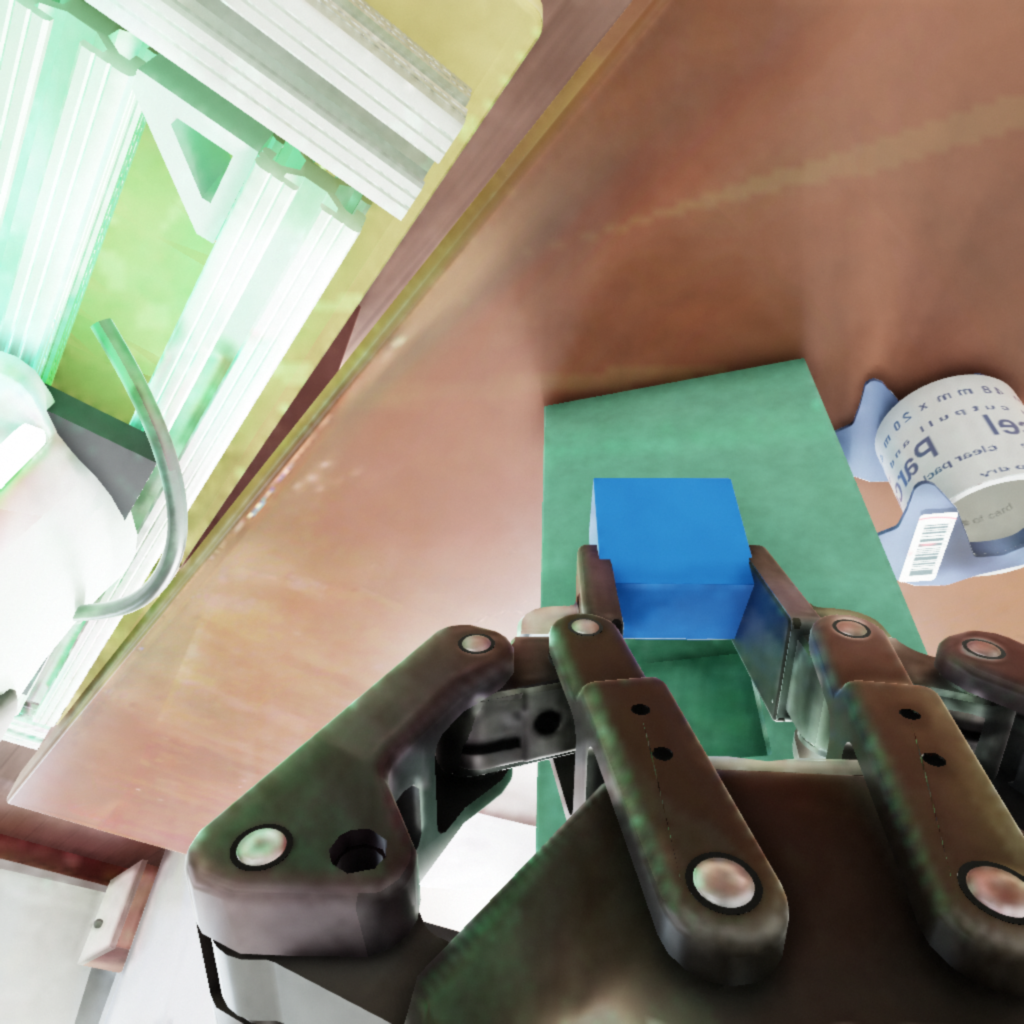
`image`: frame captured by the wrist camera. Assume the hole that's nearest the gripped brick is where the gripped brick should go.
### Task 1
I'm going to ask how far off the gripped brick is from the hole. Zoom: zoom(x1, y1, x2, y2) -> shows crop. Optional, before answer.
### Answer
zoom(390, 510, 810, 930)
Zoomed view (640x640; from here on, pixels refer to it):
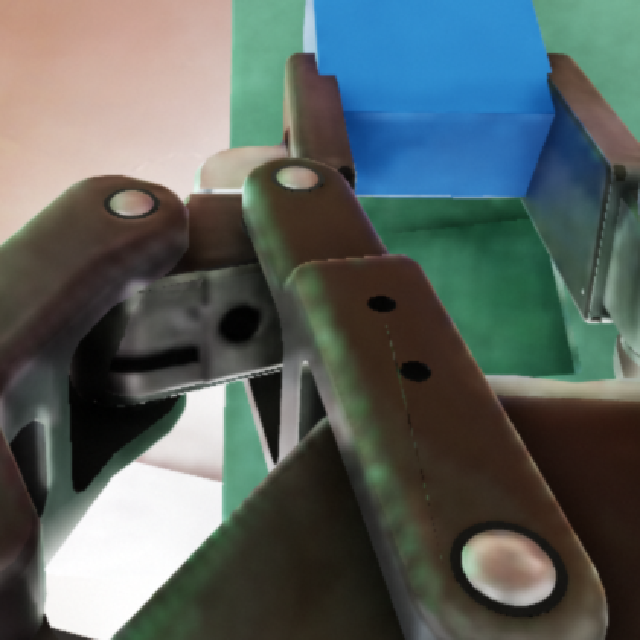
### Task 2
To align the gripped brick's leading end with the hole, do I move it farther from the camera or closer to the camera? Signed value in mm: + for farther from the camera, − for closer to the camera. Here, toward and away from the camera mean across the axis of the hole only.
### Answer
-13.3
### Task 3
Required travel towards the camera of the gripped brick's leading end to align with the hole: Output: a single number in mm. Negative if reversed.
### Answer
13.3
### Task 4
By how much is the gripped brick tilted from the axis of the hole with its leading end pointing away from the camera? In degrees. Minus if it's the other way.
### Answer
0
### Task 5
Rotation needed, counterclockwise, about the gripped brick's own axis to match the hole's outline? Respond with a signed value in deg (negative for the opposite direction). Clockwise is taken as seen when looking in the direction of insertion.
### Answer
-1
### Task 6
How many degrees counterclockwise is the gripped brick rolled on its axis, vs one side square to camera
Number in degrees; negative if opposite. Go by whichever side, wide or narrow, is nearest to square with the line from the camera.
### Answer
15
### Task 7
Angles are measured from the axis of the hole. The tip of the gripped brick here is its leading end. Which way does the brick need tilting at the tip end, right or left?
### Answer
Right
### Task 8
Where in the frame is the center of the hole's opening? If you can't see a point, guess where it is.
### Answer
(442,276)
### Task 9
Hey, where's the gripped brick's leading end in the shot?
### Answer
(407,129)
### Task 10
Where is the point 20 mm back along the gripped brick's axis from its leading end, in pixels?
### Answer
(423,43)
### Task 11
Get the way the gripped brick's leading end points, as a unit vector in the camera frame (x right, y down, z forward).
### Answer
[0.02, 0.71, 0.71]
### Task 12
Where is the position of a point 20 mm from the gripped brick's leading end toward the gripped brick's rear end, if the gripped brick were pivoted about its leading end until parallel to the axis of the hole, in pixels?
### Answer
(390,46)
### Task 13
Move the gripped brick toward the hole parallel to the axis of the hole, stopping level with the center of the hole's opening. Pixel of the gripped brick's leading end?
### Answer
(423,209)
